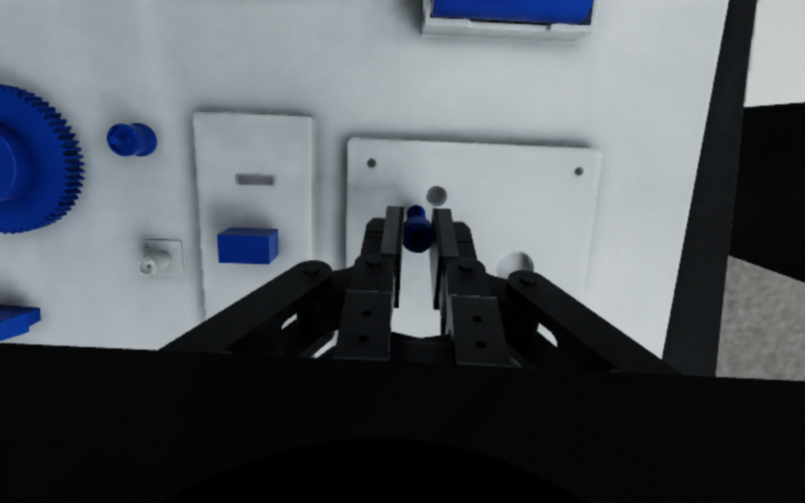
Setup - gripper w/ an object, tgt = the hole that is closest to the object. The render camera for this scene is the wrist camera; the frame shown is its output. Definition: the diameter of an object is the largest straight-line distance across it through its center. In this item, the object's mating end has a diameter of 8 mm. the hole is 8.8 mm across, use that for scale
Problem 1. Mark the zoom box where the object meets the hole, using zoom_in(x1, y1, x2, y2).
zoom_in(350, 150, 480, 280)
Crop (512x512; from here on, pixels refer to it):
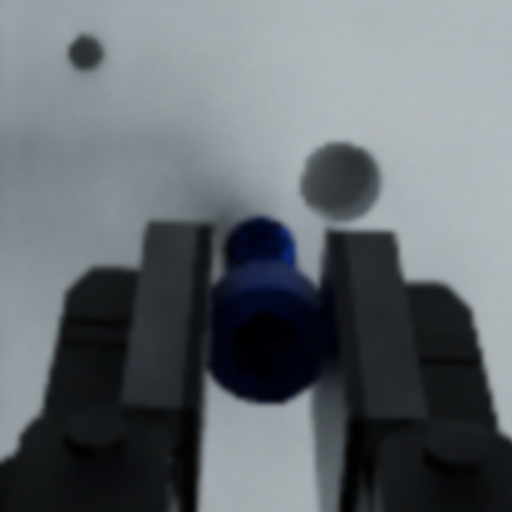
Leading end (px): (259, 250)
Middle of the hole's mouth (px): (340, 182)
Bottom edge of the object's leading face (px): (259, 284)
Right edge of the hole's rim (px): (380, 182)
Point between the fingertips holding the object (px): (266, 344)
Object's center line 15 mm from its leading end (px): (262, 298)
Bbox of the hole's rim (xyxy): [301, 143, 380, 220]
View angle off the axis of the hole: 9°
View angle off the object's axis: 19°
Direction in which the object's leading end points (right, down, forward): [0.00, -0.41, 0.91]
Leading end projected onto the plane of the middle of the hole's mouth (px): (258, 246)
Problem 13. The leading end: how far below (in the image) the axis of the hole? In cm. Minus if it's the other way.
0.7
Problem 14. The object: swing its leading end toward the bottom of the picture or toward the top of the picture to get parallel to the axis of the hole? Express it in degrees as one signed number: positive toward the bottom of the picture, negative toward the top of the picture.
10
